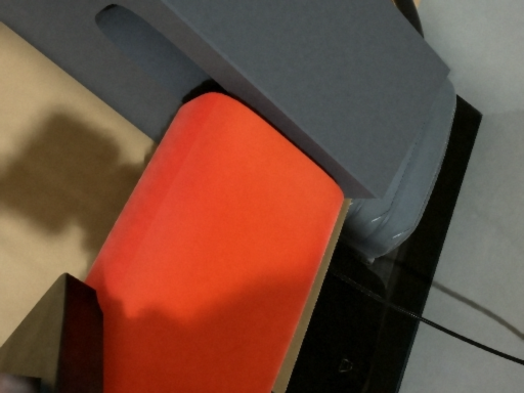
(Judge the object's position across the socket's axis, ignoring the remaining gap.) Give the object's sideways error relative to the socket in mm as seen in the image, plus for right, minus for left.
+24.4 mm
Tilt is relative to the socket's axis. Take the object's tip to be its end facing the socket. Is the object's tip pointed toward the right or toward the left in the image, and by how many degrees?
Toward the left, 4.9°
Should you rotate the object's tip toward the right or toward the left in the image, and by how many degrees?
Toward the right, 4.9°
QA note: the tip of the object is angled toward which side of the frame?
Left
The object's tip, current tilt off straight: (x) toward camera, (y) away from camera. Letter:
y
